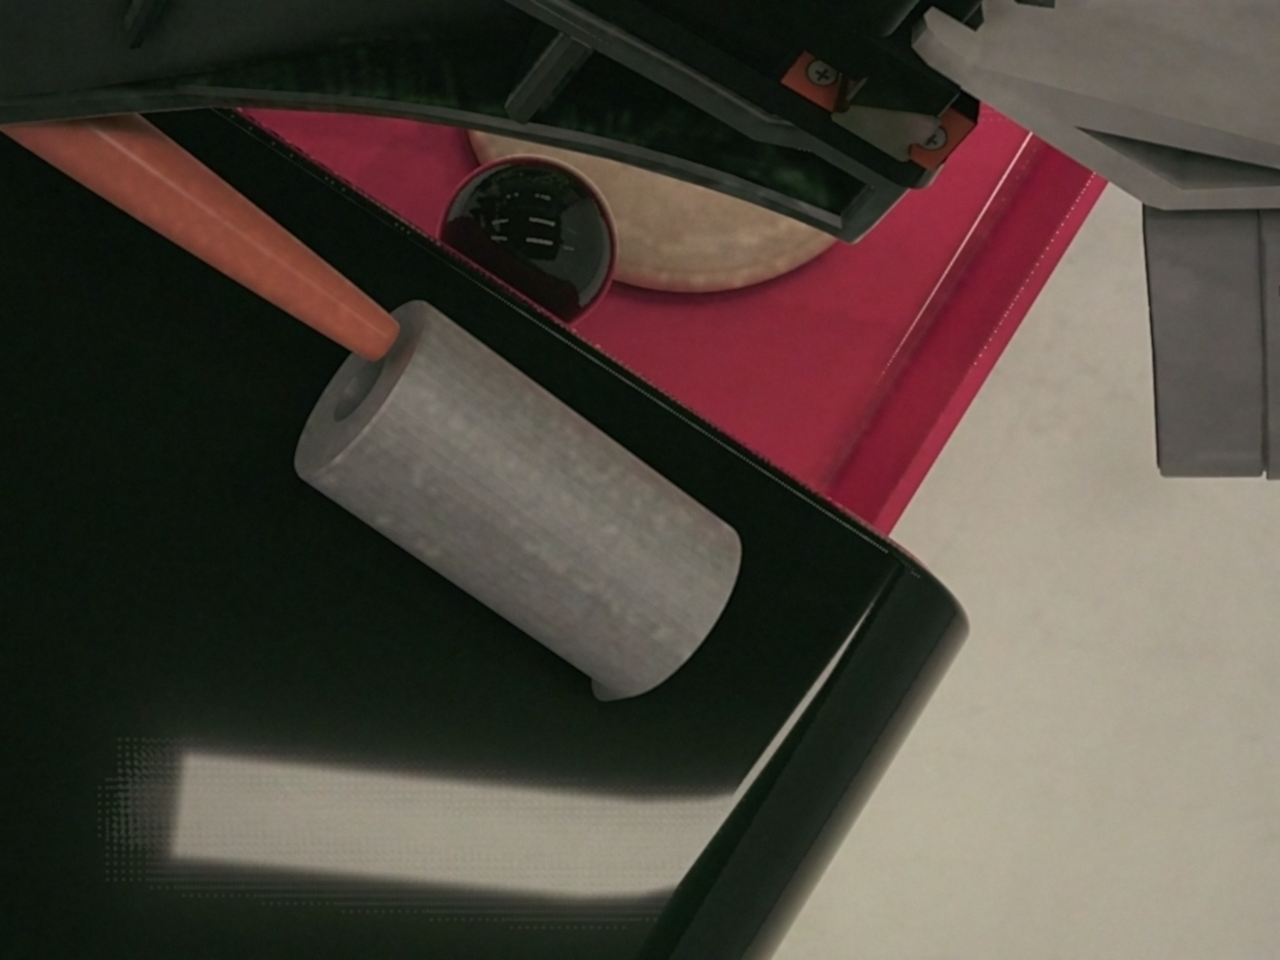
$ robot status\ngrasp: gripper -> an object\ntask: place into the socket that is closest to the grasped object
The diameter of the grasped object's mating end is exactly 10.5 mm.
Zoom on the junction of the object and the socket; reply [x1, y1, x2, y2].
[120, 150, 480, 510]
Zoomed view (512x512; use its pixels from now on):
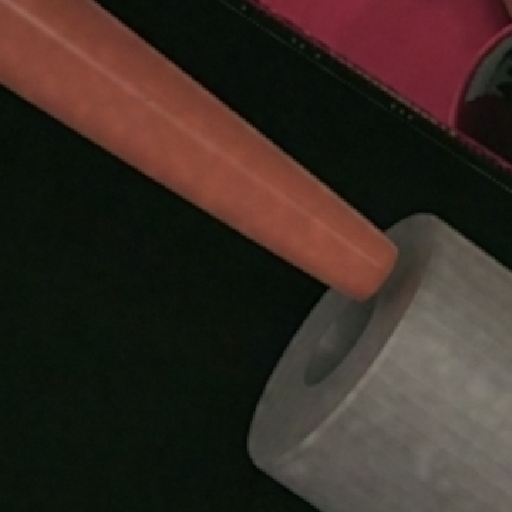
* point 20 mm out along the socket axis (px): (171, 216)
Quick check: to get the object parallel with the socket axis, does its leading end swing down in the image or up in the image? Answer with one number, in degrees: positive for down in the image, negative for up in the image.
1
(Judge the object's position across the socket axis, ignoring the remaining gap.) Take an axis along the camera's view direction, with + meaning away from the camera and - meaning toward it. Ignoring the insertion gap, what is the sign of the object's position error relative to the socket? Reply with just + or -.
-
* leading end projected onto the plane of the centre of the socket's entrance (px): (394, 286)
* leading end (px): (386, 280)
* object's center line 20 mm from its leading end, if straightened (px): (215, 156)
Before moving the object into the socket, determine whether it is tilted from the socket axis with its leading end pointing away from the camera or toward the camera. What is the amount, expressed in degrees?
1° toward
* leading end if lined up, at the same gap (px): (332, 331)
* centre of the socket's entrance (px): (341, 337)
